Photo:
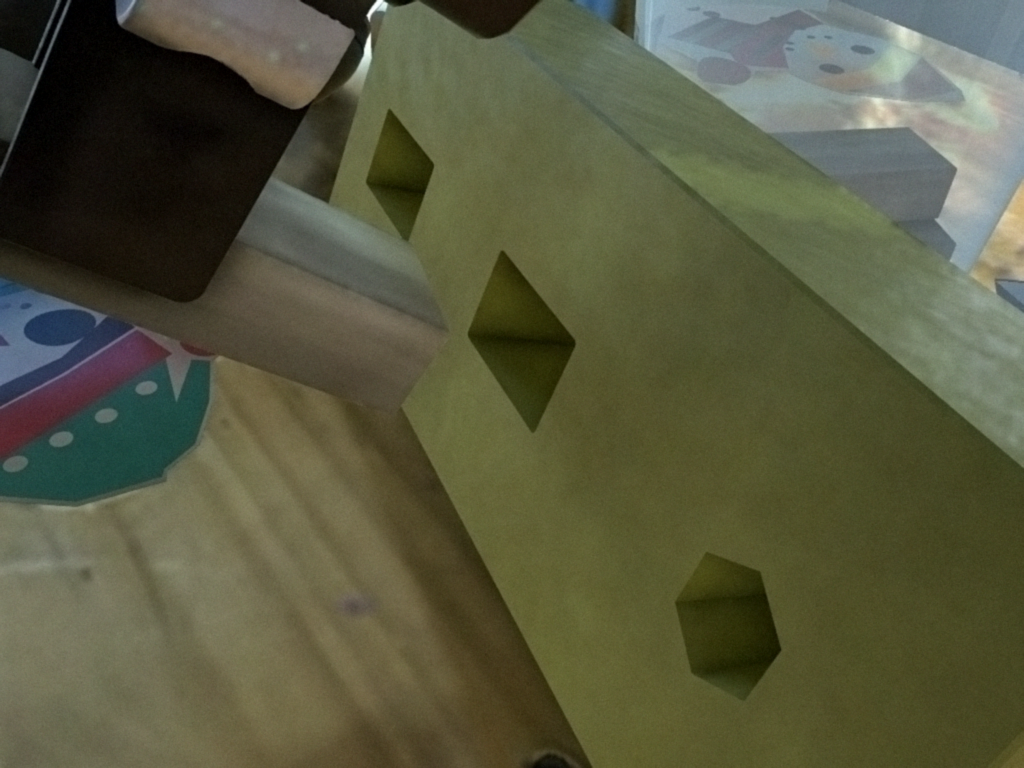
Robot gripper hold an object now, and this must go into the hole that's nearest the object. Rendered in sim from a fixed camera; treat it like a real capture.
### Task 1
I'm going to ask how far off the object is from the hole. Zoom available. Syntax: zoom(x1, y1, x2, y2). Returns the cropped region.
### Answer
zoom(160, 0, 760, 600)
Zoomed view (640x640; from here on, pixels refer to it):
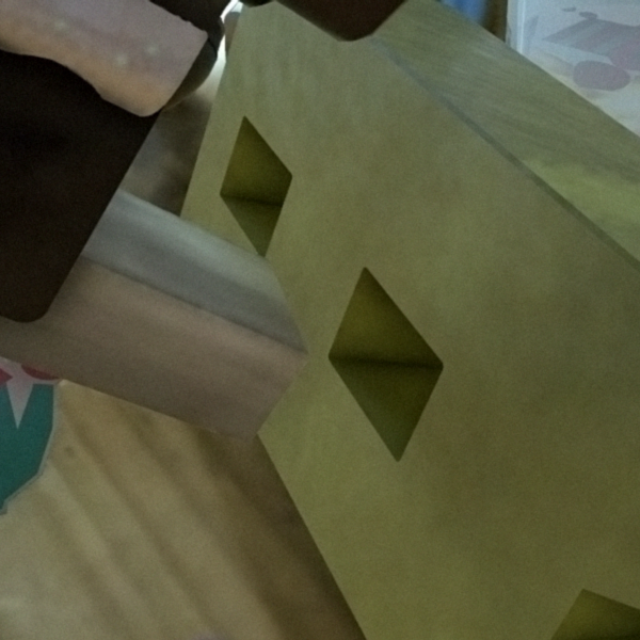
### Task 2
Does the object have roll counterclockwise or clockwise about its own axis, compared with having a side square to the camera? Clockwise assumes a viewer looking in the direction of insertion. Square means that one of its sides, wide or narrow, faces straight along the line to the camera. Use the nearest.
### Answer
Clockwise
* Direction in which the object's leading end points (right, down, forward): [0.78, 0.32, 0.54]
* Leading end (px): (260,348)
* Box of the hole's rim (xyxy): [327, 264, 444, 464]
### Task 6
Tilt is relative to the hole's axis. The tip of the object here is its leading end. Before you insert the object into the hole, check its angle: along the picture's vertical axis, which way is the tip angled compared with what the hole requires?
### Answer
Down
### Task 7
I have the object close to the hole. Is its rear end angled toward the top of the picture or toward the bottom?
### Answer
Top
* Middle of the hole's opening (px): (380,360)
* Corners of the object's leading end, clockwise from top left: (270,258), (313,356), (249,447), (216,341)
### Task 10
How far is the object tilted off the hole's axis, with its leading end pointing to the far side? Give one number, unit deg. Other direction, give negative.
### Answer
1
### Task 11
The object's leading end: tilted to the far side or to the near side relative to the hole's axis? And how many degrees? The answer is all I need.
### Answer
Far side, 1°
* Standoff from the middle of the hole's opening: 19 mm
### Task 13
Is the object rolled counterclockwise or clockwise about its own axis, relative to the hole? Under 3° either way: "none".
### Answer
none
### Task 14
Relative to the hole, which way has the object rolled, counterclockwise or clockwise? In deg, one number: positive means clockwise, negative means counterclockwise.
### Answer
1
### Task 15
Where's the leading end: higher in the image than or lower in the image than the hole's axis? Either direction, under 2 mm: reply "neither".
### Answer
neither
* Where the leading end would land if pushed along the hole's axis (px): (380,359)
